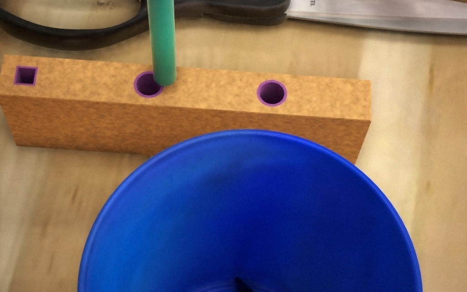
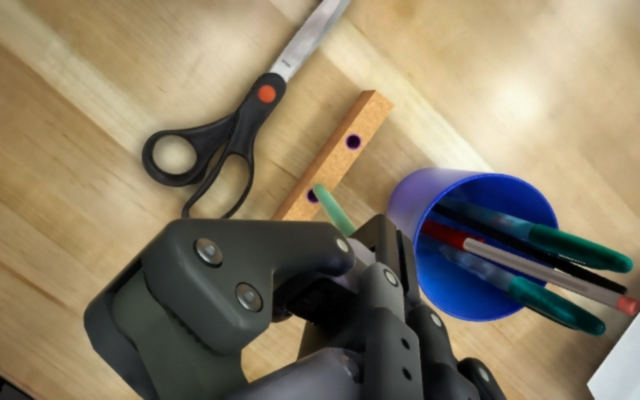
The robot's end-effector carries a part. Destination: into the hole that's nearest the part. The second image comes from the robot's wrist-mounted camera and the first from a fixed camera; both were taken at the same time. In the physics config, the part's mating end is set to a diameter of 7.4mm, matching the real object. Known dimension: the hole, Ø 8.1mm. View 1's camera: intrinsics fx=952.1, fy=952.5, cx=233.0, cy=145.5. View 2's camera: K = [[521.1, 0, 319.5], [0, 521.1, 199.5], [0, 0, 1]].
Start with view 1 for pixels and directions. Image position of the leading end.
[165, 78]
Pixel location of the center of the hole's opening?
[149, 84]
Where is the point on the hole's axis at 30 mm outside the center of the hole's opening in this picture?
[144, 35]
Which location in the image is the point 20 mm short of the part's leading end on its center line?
[163, 46]
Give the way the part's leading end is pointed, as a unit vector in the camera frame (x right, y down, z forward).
[-0.04, 0.41, 0.91]
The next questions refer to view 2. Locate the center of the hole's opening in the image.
[314, 195]
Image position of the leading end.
[318, 188]
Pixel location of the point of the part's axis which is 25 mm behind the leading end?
[323, 196]
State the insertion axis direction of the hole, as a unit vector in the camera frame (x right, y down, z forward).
[-0.12, -0.19, 0.97]
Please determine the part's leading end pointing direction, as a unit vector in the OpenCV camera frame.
[-0.13, -0.20, 0.97]
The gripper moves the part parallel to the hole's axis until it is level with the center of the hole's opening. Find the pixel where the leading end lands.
[317, 187]
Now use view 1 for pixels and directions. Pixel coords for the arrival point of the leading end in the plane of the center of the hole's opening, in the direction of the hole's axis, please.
[165, 82]
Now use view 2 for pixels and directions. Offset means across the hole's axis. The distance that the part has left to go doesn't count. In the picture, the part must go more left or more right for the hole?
More left
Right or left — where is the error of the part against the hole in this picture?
Right
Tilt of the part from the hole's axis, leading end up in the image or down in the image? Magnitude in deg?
0°
